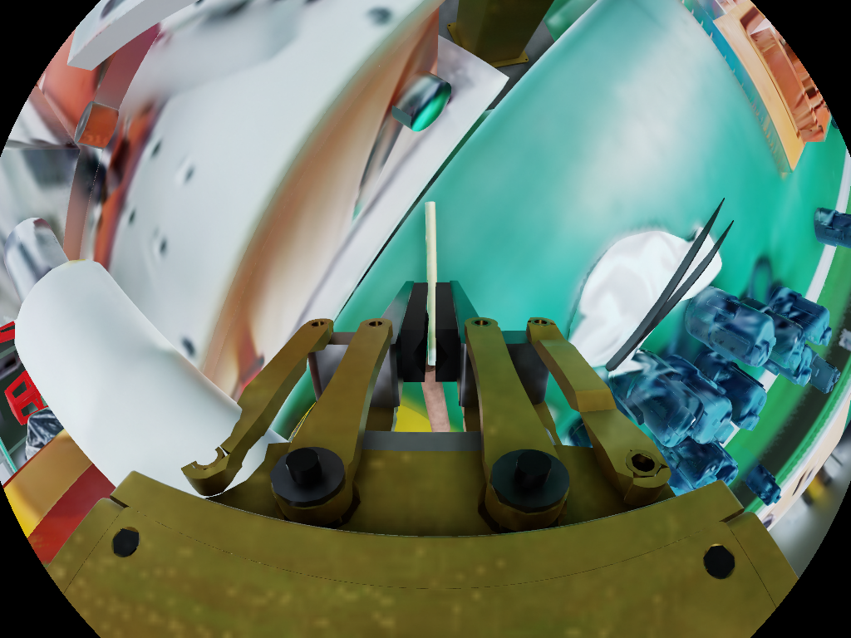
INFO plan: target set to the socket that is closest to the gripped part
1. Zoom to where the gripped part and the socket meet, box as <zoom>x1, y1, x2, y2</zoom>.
<zoom>390, 300, 490, 400</zoom>
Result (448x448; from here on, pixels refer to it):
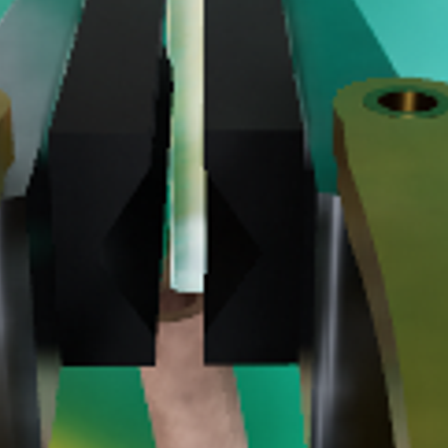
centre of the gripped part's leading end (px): (193, 285)
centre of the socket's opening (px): (173, 300)
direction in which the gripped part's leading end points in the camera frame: [0.02, 0.98, 0.21]
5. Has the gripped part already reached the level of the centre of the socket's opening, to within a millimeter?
yes
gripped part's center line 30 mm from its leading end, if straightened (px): (150, 63)
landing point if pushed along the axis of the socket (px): (193, 290)
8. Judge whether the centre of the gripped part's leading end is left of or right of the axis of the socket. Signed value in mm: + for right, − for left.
+2.8
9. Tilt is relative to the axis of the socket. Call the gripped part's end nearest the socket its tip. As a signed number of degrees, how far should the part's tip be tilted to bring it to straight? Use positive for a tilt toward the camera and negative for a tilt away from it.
-6°
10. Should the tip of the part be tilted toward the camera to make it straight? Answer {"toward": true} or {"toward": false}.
{"toward": false}
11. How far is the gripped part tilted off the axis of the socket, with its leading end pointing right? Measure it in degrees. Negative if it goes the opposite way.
-9
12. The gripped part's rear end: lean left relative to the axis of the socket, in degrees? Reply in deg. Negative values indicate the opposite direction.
-9
